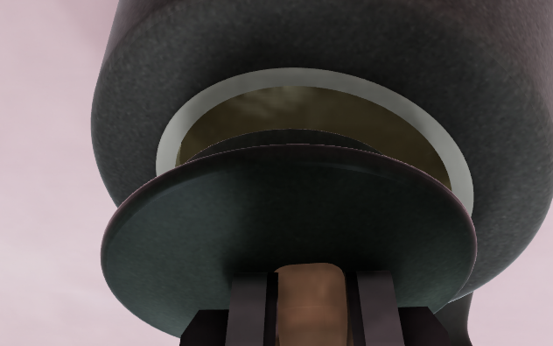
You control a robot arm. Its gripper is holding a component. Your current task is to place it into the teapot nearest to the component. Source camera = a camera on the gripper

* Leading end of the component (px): x=286, y=207
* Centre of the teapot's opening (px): x=310, y=197
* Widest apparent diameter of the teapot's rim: 279 px
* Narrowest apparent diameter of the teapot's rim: 192 px
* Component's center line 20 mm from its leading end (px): x=290, y=313
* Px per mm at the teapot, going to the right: 5.5
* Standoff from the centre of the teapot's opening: 7 mm
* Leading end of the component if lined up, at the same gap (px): x=304, y=226
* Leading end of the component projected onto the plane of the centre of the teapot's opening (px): x=292, y=178

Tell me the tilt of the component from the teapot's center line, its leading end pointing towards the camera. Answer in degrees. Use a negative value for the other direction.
6.6

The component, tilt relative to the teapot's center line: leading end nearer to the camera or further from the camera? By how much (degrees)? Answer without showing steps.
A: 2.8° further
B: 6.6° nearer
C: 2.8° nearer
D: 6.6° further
B

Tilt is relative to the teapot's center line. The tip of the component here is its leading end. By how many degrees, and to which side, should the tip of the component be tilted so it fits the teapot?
11.6° to the right

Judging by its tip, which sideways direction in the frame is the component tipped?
Left

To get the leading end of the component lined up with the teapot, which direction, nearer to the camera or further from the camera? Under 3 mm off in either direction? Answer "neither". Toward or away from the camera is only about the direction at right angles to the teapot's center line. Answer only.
Further

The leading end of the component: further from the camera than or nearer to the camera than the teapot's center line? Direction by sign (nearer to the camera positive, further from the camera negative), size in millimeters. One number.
4
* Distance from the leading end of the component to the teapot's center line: 5 mm
